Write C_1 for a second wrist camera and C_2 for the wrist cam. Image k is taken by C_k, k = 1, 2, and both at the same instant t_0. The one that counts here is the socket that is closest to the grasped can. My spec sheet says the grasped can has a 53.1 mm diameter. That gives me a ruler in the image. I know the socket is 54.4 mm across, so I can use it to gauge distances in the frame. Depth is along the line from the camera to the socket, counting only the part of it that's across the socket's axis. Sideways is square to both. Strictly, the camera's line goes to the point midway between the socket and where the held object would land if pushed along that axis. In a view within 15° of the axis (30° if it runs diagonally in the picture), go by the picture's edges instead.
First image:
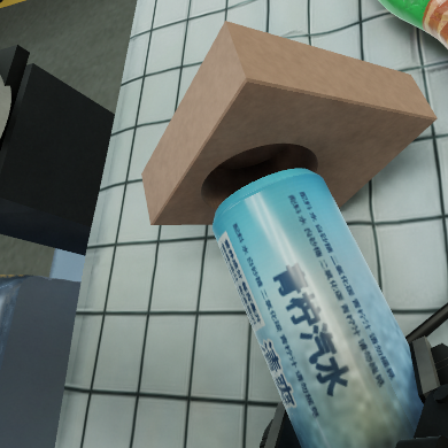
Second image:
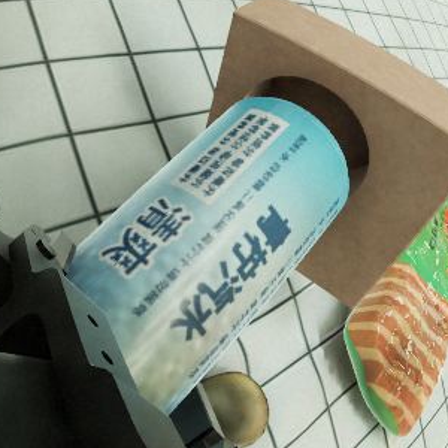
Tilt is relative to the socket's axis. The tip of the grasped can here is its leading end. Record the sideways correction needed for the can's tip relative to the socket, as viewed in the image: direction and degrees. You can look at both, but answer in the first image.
Right, 6°

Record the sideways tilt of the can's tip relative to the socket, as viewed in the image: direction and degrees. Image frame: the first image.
Left, 6°

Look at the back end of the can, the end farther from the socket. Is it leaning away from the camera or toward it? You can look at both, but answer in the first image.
Away

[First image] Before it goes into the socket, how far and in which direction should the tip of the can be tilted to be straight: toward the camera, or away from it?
10° away from the camera

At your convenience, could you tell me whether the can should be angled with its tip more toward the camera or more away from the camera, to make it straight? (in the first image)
Away
